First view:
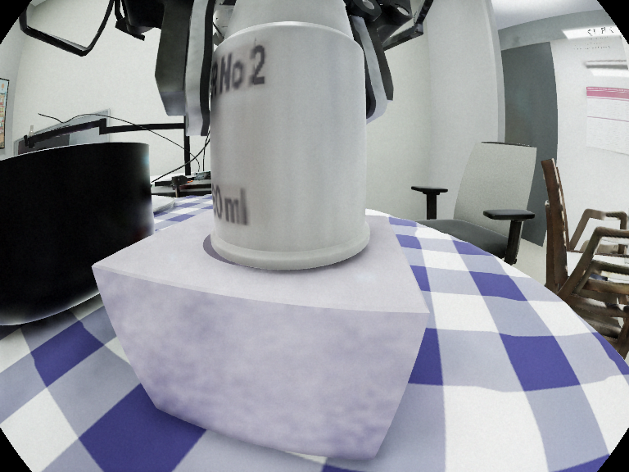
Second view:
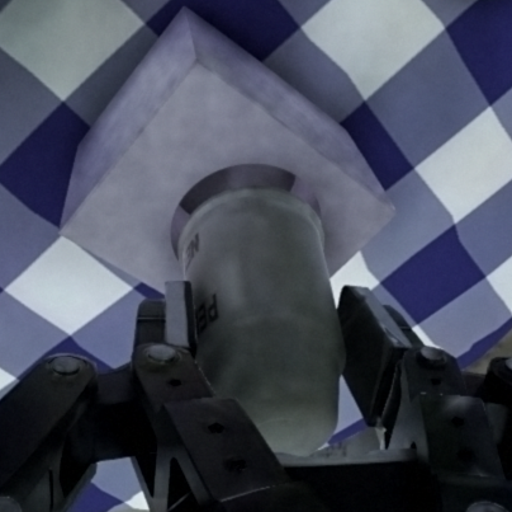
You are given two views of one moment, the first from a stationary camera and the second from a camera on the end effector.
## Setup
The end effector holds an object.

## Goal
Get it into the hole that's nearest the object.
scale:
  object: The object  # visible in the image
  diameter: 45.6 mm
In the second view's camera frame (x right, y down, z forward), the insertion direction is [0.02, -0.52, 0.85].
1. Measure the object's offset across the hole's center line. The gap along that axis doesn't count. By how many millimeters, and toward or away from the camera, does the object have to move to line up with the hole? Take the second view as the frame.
4 mm toward the camera.
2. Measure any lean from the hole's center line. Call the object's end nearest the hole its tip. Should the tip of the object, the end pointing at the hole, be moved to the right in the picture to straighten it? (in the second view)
No
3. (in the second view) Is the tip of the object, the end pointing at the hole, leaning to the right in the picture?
Yes
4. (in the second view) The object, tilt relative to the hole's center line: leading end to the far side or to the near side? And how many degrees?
near side, 2°
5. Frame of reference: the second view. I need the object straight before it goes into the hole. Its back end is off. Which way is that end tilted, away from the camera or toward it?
Away from the camera.
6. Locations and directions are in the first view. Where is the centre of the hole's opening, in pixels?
(281, 235)
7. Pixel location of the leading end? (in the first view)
(290, 232)
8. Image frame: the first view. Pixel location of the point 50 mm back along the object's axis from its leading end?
(288, 56)
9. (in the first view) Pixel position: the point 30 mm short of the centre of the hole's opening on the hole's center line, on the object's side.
(279, 134)
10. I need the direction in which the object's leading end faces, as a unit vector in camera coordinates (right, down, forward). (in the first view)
[0.00, 0.93, 0.37]
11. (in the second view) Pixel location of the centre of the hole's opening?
(247, 232)
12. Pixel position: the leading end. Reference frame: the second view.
(251, 246)
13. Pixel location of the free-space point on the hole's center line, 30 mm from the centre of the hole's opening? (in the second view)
(261, 293)
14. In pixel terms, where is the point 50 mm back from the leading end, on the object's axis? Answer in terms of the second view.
(269, 369)
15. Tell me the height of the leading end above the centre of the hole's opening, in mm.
2 mm
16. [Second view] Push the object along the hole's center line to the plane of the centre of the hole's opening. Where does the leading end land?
(250, 243)
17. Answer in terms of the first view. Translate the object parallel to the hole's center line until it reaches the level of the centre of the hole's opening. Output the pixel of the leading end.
(290, 238)
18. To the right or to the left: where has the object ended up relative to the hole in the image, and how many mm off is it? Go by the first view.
To the right, 3 mm
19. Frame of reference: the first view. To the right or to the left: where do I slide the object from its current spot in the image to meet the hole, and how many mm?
To the left, 3 mm
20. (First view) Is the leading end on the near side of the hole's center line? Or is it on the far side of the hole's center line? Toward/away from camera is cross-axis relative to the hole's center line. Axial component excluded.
near side
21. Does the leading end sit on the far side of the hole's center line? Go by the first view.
no
